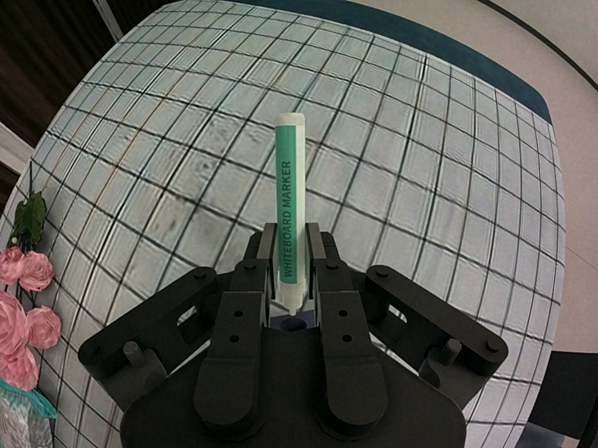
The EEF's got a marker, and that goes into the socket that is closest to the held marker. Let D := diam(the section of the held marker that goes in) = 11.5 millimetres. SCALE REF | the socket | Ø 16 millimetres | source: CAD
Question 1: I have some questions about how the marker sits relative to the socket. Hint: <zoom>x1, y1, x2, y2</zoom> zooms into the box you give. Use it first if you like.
<zoom>250, 240, 350, 340</zoom>
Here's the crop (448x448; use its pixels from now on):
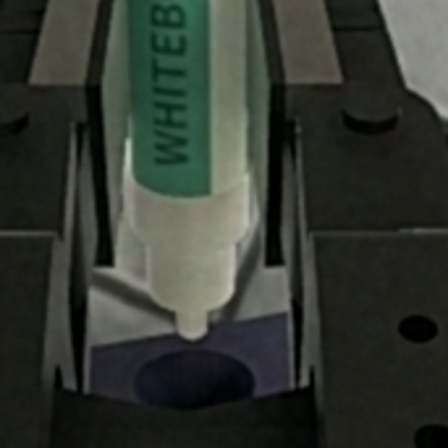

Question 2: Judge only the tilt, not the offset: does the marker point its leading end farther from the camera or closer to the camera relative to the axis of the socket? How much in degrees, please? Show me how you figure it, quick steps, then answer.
If it were straight, the marker would be seen about 55° from end-on
It's seen about 52° from end-on
Its back end leans 55 - 52 = 3° closer to the camera, so its leading end points farther from the camera
Answer: Farther, 3°

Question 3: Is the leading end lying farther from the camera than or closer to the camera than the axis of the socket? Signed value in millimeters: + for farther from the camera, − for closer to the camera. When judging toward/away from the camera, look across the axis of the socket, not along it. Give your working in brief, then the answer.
Leading end at [192, 340], socket at [194, 383]
Gap along the axis ≈ 2.3 mm
Pushed straight in, it lands at [192, 354]
Its miss has a component of 29.7 px farther from the camera
Scale that way ≈ 4.31 px/mm
Offset = 29.7 / 4.31 = 6.9 mm
Answer: 6.9

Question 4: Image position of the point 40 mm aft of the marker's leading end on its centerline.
[187, 78]

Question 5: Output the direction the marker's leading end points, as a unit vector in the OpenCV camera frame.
[0.00, 0.95, 0.31]

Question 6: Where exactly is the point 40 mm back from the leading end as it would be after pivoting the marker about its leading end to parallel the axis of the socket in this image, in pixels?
[187, 71]
